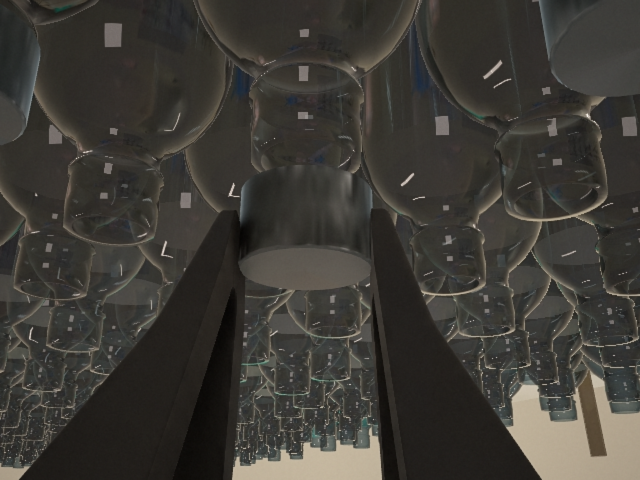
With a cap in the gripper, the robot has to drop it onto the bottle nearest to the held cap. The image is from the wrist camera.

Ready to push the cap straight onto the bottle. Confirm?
No. Move the cap 1.8 mm away from the camera. Then push it straight on.
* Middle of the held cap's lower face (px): [306, 195]
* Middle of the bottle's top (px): [306, 162]
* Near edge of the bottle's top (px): [306, 133]
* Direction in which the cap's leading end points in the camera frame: [0.00, -0.93, 0.37]
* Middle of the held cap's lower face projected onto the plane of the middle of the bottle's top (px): [307, 158]
